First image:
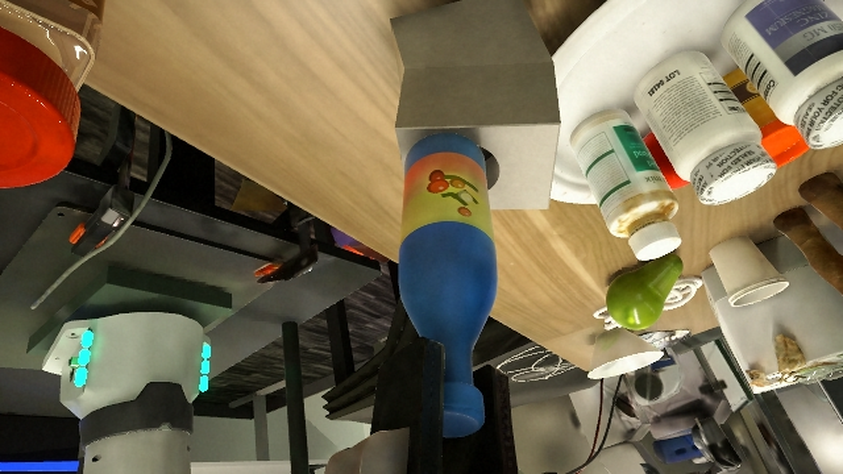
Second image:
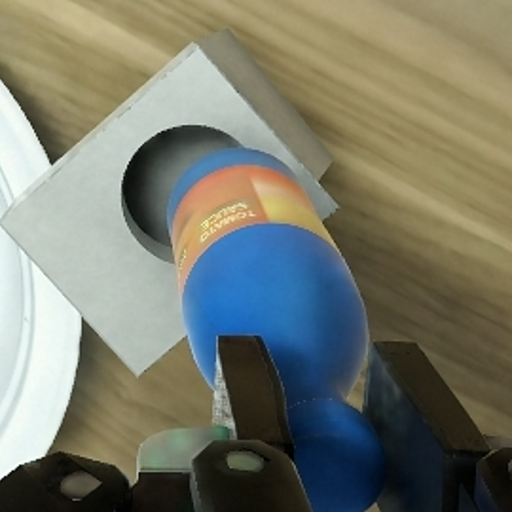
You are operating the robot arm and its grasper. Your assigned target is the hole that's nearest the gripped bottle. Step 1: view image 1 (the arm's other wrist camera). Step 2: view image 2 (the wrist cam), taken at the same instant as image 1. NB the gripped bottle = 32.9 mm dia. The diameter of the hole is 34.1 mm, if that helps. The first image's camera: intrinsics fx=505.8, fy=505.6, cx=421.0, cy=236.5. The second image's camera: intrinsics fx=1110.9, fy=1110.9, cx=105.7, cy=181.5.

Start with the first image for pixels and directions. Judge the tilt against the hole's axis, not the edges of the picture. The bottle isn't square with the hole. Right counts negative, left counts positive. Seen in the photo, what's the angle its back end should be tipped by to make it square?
4°
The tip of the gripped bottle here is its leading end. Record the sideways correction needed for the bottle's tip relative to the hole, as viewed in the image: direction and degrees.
Right, 4°
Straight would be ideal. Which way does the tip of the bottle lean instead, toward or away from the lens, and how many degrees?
Away from the lens, 9°
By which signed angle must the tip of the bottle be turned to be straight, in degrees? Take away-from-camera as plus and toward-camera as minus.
-9°
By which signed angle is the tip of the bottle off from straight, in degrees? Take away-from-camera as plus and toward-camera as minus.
+9°
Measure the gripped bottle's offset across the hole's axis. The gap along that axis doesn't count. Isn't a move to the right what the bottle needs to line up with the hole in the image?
Yes
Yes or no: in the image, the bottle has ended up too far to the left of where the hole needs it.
Yes
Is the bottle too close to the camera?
Yes.
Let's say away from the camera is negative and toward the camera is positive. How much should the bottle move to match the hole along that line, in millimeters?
-9 mm
